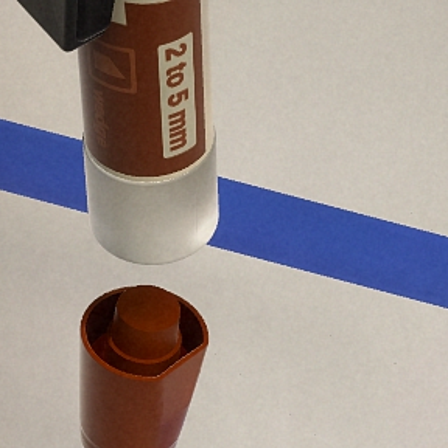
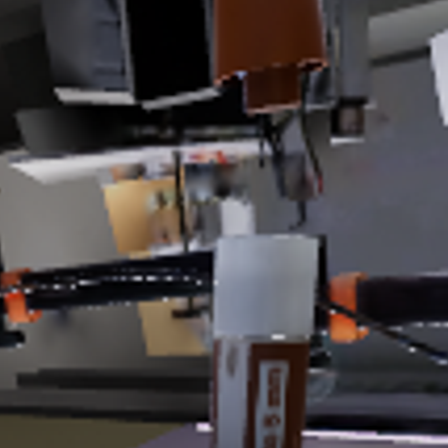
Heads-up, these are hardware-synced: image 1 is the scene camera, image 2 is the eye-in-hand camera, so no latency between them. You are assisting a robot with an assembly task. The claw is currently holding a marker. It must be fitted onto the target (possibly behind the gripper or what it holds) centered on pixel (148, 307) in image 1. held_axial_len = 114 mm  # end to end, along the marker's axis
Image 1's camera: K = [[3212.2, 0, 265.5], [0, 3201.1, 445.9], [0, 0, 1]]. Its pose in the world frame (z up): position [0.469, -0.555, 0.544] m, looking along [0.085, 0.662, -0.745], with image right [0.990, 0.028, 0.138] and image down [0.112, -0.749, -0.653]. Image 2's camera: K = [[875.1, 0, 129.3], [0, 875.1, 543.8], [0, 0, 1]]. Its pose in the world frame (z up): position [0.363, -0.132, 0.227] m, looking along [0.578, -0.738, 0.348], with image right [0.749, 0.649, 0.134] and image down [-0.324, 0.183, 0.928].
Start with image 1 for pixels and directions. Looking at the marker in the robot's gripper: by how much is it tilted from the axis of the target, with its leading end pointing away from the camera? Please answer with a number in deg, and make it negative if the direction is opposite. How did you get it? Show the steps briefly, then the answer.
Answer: Leading end at (153, 218)
30 mm back along its center line: (144, 62)
If it were straight, that would be at (179, 56)
The difference has a component of 9.5 px nearer to the camera
At about 5.12 px/mm, that's 9.5 / 5.12 = 1.9 mm
Its tail end leans asin(1.9 / 30) = 4° that way, so its leading end points further from the camera
Answer: 4
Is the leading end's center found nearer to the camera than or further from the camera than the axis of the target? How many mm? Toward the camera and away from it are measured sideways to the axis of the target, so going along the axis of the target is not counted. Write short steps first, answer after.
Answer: Image 1: leading end at (153, 218), target at (148, 307)
Image 2: leading end at (267, 237), target at (273, 108)
Let g be the gap along the axis, d the offset away from image 1's camera, and s the offset to the right in image 1
s ≈ -1.2 mm
In image 1 it looks 12.3 mm out along the axis: 0.69 g + 0.72 d = 12.3
In image 2 it looks 20.1 mm out along the axis: 1.0 g - 0.05 d + 0.07 s = 20.1
Solving: g = 20.1 mm, d = -2.2 mm
Answer: nearer, 2.2 mm
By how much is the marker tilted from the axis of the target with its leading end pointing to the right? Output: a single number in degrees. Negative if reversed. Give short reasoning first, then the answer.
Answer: Leading end at (153, 218)
30 mm back along its center line: (144, 62)
If it were straight, that would be at (179, 56)
The difference has a component of 33.1 px to the left
At about 7.68 px/mm, that's 33.1 / 7.68 = 4.3 mm
Its tail end leans asin(4.3 / 30) = 8° that way, so its leading end points to the right
Answer: 8
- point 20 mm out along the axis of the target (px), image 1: (164, 208)
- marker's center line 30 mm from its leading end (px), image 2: (257, 408)
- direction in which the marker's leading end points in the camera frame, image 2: [0.01, -0.95, -0.30]
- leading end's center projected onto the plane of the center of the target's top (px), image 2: (258, 111)
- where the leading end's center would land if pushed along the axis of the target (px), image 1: (138, 317)
